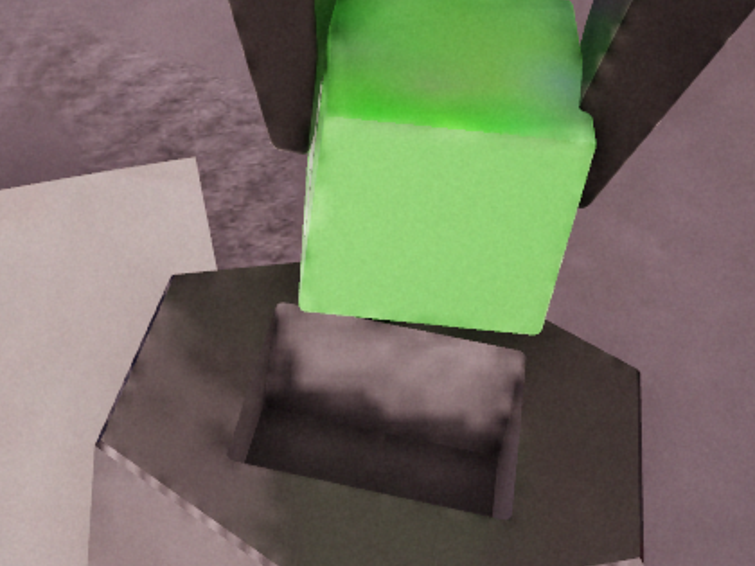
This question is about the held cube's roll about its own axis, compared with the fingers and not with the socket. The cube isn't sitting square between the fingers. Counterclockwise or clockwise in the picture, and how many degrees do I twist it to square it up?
Clockwise, 8.2°

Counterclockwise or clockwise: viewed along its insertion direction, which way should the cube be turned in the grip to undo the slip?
It should be turned clockwise in the grip.

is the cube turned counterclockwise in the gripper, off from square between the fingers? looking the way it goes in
yes

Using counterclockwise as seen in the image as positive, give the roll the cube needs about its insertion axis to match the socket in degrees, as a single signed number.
-8.4

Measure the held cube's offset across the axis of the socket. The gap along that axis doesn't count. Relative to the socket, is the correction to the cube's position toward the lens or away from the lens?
Toward the lens

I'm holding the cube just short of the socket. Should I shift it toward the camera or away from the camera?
I should shift it toward the camera.

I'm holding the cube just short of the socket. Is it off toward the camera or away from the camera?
It's off away from the camera.

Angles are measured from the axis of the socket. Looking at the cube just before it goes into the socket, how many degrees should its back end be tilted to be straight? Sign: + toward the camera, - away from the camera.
-8.0°
